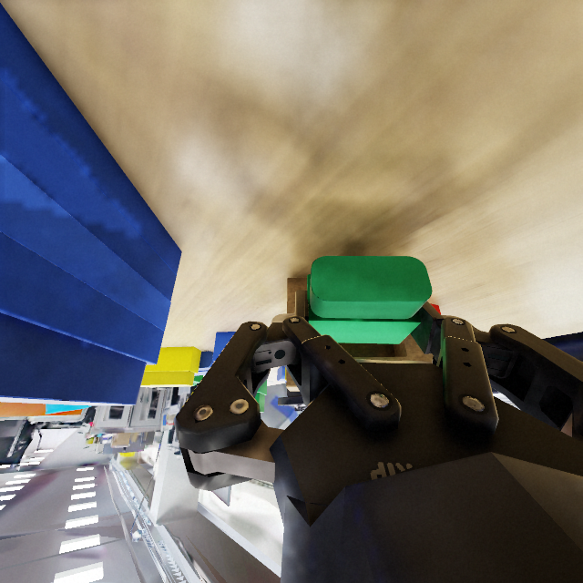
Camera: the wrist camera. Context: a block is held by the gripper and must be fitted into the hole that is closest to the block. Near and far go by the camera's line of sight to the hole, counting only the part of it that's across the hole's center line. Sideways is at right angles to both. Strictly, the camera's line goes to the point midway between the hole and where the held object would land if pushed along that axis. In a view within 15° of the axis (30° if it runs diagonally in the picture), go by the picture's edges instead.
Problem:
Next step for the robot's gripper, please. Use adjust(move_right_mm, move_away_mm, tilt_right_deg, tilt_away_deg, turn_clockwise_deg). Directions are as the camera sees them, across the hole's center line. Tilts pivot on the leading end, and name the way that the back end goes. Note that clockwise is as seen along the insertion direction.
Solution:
adjust(7.4, -4.1, 1, -4, -2)
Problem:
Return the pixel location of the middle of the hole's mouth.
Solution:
(356, 334)
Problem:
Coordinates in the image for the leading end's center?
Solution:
(350, 321)
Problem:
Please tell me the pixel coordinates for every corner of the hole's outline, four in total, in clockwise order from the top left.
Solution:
(310, 313), (398, 311), (407, 356), (312, 357)
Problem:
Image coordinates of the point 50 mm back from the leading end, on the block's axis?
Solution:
(366, 285)
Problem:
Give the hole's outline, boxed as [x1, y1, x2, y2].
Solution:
[310, 311, 407, 357]
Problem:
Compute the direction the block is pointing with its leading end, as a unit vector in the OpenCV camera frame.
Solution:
[0.04, 0.50, 0.87]
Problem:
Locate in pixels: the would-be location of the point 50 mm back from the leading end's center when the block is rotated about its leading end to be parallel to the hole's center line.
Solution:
(364, 290)
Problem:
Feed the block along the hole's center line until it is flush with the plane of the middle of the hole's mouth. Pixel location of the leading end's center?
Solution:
(349, 324)
